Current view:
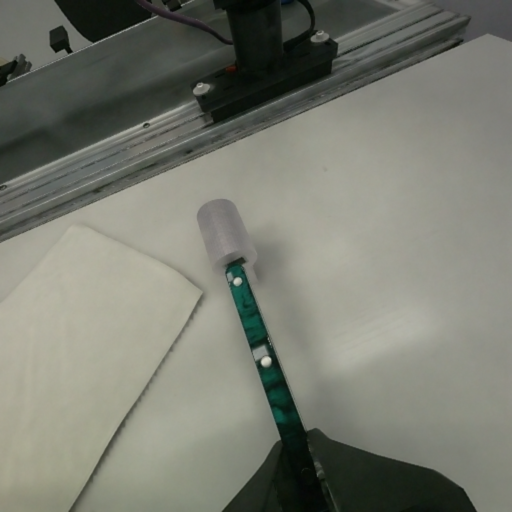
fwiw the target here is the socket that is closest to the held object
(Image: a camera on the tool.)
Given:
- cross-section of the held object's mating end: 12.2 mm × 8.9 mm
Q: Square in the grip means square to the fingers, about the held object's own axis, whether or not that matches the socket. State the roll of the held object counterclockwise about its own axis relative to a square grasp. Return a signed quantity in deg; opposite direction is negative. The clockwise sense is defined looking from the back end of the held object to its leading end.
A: 4.6
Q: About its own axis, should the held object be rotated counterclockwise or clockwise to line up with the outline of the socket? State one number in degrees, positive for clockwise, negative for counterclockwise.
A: -0.5
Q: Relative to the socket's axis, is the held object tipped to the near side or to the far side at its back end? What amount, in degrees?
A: 5.2 degrees to the far side
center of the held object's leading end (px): (233, 266)
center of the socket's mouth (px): (235, 263)
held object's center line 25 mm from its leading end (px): (246, 302)
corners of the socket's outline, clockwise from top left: (223, 265), (242, 256), (246, 262), (229, 270)
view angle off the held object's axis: 67.6 degrees
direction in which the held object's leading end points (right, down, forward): [-0.36, -0.85, 0.39]
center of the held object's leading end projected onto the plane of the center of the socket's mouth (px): (233, 264)
